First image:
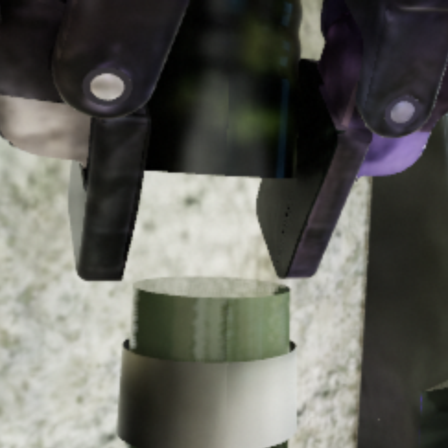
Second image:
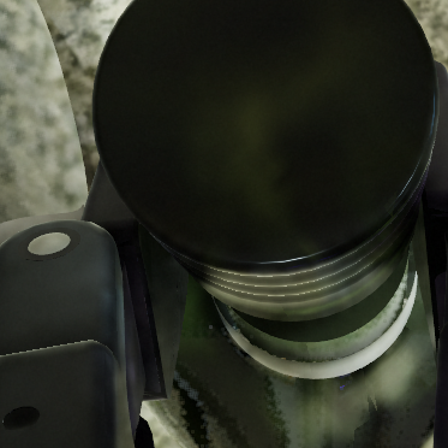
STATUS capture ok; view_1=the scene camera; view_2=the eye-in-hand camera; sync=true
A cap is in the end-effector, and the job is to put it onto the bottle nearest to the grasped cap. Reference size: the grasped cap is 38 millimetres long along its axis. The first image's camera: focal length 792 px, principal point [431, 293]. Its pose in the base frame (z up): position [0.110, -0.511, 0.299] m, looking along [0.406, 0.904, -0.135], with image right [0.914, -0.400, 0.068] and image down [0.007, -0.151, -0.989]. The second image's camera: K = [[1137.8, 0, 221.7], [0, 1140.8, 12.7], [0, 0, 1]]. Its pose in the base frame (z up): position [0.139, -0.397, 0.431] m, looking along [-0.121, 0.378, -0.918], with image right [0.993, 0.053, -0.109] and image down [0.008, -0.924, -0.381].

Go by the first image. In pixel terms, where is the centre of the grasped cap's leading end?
[208, 172]

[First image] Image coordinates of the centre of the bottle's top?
[213, 286]

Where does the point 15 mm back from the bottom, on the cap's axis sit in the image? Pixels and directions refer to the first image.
[210, 85]

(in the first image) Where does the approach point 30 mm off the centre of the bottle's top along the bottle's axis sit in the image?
[218, 116]

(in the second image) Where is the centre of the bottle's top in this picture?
[306, 236]

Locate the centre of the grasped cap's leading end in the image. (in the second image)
[289, 187]

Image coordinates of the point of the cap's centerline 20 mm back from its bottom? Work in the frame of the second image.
[276, 144]

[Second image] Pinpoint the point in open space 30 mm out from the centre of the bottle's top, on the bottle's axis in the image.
[294, 181]

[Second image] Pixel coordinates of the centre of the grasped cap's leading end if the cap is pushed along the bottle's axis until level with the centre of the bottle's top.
[297, 223]

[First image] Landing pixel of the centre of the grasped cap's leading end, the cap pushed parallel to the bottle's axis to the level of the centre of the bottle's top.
[205, 284]

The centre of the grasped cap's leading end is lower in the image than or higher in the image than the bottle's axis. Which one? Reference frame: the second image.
Higher

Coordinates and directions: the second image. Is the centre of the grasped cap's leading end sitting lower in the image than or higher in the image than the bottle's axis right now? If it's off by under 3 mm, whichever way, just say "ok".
ok

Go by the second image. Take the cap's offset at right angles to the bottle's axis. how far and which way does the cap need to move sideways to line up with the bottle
1.1 mm right

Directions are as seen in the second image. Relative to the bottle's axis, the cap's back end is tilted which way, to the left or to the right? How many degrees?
1 degree left

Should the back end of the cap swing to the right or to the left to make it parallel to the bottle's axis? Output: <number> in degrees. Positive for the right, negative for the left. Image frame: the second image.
1

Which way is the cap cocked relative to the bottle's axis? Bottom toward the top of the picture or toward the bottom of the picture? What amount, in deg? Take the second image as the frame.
1 degree up

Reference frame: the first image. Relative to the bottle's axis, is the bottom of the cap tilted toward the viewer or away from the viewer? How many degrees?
1 degree away

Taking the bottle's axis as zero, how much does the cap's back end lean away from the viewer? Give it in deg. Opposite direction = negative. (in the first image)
-1
